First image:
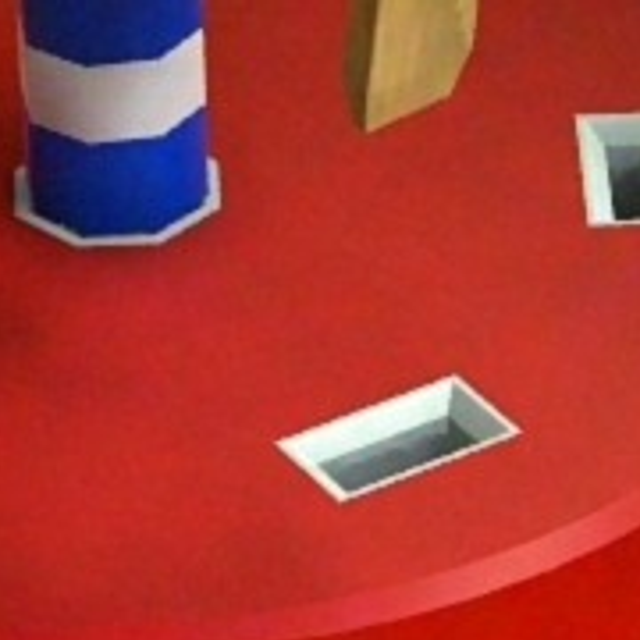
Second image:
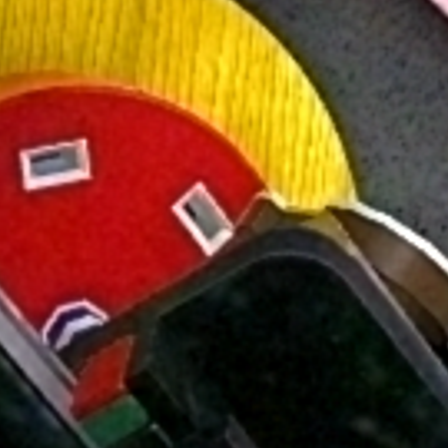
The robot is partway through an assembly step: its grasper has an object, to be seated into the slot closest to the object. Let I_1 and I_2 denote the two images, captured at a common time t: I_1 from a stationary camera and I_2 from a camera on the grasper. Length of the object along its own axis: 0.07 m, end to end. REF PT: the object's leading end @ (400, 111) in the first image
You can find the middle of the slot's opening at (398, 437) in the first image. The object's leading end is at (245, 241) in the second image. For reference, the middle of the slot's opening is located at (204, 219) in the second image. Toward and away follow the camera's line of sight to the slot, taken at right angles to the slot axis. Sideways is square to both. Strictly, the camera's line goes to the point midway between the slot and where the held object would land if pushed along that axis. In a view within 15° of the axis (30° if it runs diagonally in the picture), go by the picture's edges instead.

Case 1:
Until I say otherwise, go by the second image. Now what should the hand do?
Tilt the object's back end 7° down in the image, pivoting on its leading end. Twist it 10° clockwise, as seen from its back end. Move the object 0.7 mm farther from the camera. Then slide it straight in.
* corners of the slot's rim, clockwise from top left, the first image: (297, 445), (450, 387), (499, 430), (345, 488)
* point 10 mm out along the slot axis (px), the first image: (395, 310)
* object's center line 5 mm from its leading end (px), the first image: (408, 46)
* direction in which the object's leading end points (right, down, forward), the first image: [-0.07, 0.76, 0.64]
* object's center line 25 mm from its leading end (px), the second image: (301, 253)
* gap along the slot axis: 24.8 mm
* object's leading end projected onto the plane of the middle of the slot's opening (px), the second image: (202, 217)
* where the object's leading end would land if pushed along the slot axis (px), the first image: (406, 434)
